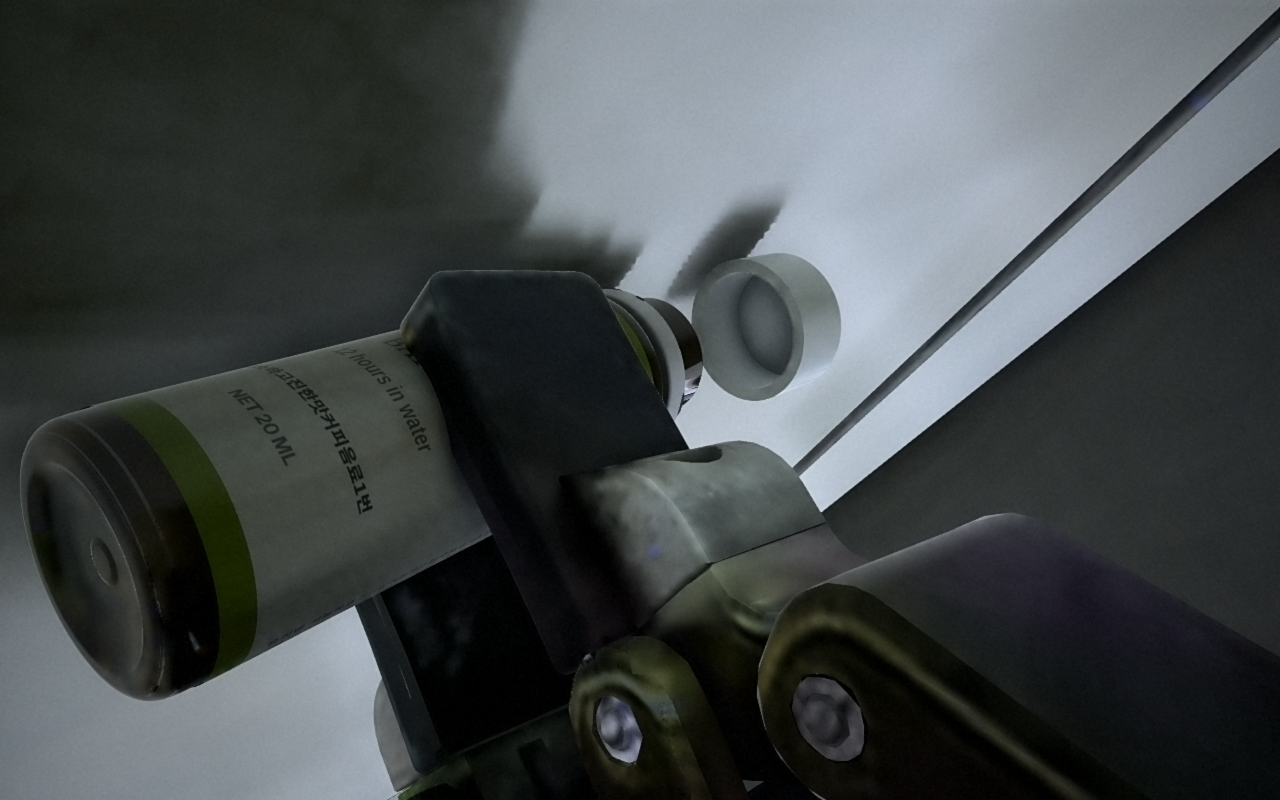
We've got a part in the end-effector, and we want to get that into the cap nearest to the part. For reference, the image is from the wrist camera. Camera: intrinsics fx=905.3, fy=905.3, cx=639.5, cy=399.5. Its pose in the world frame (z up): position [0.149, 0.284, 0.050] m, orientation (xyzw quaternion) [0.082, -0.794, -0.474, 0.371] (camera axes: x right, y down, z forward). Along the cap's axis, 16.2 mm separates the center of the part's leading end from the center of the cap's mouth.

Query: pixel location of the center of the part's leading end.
(655, 354)
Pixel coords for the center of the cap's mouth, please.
(744, 331)
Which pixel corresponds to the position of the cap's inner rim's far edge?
(702, 342)
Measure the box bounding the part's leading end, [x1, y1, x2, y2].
[609, 297, 704, 410]
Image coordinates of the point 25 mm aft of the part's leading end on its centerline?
(534, 400)
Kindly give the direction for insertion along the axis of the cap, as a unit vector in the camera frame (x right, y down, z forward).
[0.71, -0.22, 0.67]
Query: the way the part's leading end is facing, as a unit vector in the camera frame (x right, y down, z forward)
[0.59, -0.26, 0.77]
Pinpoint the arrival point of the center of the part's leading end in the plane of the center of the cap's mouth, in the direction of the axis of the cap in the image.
(729, 334)
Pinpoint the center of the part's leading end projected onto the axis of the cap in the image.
(670, 351)
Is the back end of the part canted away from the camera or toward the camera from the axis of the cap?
toward
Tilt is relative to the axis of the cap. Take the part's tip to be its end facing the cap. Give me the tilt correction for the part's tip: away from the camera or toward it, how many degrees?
Toward the camera, 8°
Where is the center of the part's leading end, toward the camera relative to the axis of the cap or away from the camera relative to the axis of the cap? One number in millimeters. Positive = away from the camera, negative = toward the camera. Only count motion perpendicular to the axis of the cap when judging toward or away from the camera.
3
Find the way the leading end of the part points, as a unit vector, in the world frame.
[-0.99, 0.11, -0.12]
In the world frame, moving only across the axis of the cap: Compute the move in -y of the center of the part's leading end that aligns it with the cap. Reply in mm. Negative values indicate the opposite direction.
3
